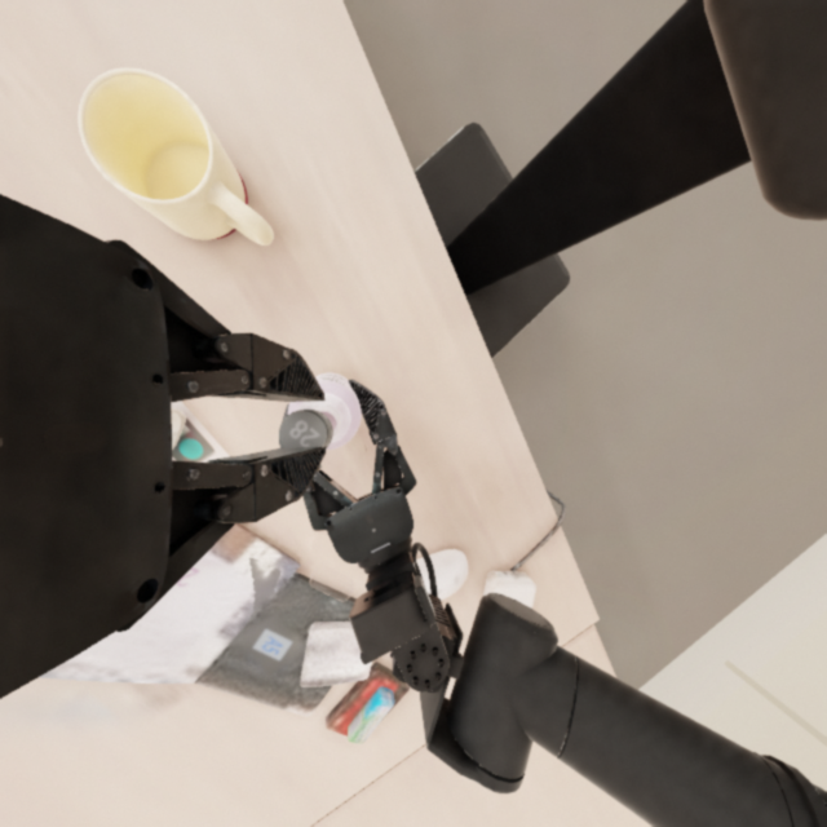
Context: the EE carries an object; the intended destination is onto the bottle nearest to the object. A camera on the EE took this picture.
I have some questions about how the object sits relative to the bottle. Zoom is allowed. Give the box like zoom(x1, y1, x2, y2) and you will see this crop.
zoom(240, 390, 370, 520)
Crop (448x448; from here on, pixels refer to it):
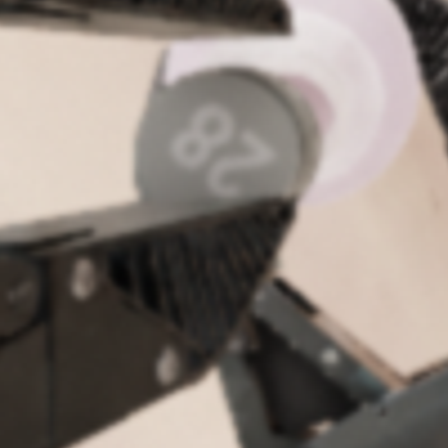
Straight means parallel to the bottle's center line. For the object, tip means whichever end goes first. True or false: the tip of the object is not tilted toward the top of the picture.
True
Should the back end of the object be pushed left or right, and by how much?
Right, 7°
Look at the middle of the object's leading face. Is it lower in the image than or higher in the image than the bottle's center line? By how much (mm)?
1.1 mm higher
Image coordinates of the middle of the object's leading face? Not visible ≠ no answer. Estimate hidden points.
(241, 146)
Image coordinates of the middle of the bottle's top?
(284, 123)
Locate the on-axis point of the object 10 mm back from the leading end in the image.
(228, 148)
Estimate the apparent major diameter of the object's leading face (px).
164
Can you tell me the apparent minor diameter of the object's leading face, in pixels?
158
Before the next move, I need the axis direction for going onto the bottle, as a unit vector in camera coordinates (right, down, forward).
[-0.23, -0.18, 0.96]
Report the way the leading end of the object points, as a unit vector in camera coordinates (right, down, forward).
[-0.10, 0.02, 0.99]
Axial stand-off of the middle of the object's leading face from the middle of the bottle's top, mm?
Unclear from nearly end-on: probably 20 to 44 mm. A look from the side would settle it.
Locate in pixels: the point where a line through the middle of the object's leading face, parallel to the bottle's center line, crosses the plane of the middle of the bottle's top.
(252, 119)
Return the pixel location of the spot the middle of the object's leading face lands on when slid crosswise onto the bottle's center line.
(277, 150)
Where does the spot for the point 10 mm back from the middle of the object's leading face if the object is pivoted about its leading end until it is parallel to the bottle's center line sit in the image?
(235, 159)
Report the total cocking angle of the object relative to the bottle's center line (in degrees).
14
